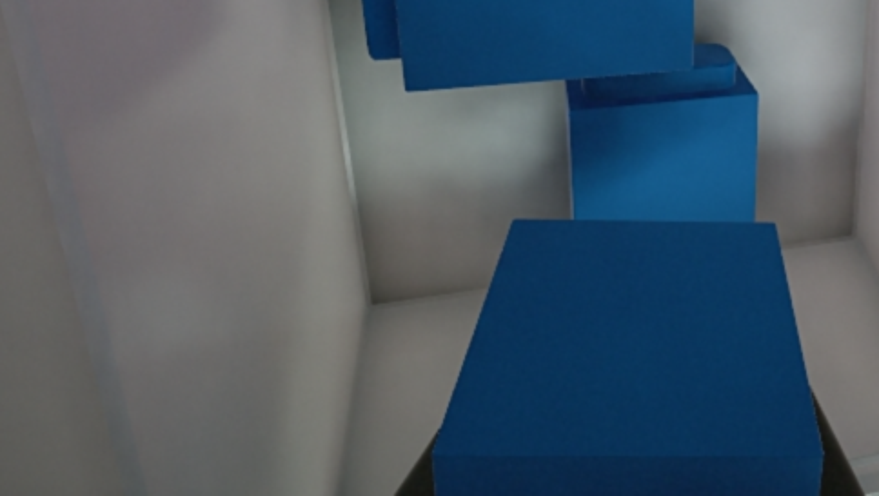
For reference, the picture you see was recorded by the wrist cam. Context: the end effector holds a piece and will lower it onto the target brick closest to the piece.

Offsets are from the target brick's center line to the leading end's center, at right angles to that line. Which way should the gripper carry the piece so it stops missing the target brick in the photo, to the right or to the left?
It should carry it to the right.
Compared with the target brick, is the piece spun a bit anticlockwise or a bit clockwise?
clockwise
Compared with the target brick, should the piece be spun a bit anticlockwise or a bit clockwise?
anticlockwise
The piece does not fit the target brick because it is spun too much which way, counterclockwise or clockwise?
clockwise
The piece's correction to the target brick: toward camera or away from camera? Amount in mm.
Away from camera, 2.5 mm.
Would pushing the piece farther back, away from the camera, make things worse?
No
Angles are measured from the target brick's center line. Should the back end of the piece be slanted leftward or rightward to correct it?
It should be slanted rightward.
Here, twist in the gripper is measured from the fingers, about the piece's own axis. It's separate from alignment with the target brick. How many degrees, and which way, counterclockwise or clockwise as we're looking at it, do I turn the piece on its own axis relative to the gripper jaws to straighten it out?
2 degrees counterclockwise
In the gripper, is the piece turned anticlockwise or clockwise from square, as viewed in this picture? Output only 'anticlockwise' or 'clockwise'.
clockwise
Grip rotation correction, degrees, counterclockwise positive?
+2°
